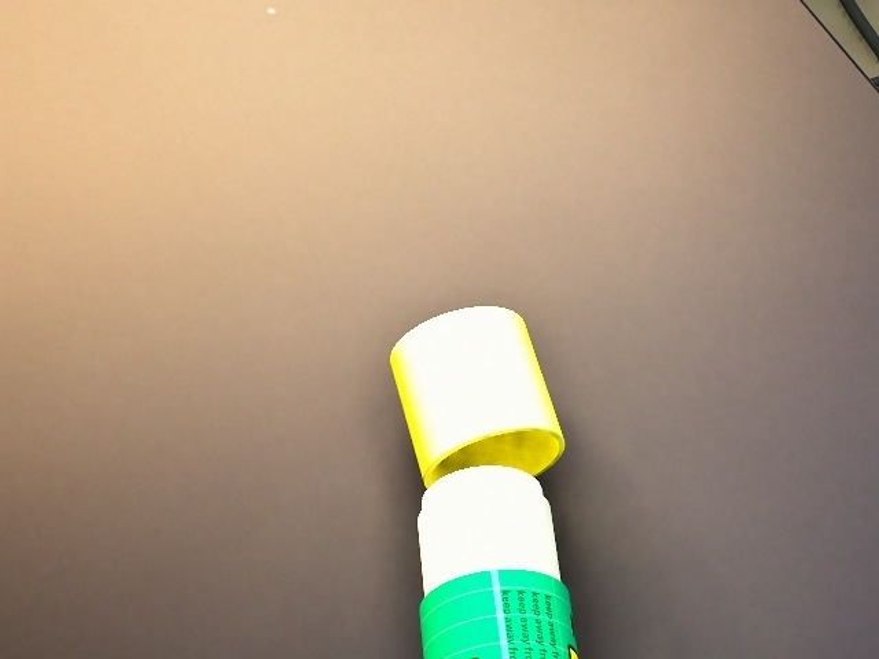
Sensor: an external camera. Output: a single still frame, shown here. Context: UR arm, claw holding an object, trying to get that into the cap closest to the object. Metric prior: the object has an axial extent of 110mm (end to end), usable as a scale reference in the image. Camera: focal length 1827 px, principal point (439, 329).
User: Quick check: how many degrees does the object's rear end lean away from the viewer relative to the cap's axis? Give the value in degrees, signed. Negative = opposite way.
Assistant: -8

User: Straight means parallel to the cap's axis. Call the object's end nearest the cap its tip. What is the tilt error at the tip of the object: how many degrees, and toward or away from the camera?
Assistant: 8° away from the camera

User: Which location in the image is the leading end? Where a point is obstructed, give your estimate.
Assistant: (481, 495)

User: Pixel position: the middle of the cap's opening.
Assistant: (494, 464)

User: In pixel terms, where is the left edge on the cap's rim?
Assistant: (430, 484)

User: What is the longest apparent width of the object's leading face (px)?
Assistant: 121 px

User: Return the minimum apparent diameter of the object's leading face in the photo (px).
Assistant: 60 px

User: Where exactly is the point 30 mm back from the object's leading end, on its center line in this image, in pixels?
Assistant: (497, 629)

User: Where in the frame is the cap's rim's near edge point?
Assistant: (487, 437)

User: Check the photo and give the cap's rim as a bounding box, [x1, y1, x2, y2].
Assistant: [431, 431, 558, 495]

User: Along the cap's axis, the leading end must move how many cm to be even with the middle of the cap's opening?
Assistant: 0.6 cm

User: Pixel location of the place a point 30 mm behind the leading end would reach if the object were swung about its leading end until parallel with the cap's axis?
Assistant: (522, 631)

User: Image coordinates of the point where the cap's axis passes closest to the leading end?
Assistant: (502, 488)

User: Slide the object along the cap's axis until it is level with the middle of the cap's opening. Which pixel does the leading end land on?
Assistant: (474, 471)
